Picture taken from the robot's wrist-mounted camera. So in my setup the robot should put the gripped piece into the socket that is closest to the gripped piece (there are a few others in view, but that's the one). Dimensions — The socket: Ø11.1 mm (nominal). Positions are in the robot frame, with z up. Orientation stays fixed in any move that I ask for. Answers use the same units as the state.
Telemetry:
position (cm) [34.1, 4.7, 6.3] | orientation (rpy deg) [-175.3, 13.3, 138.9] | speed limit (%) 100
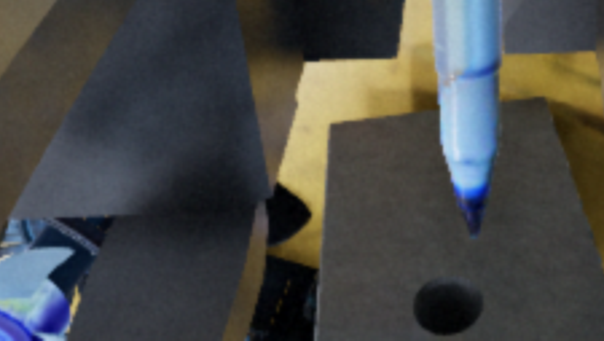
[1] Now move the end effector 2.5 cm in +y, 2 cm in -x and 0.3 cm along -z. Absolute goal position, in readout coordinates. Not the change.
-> [32.1, 7.2, 6.0]
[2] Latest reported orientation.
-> [-175.3, 13.3, 138.9]
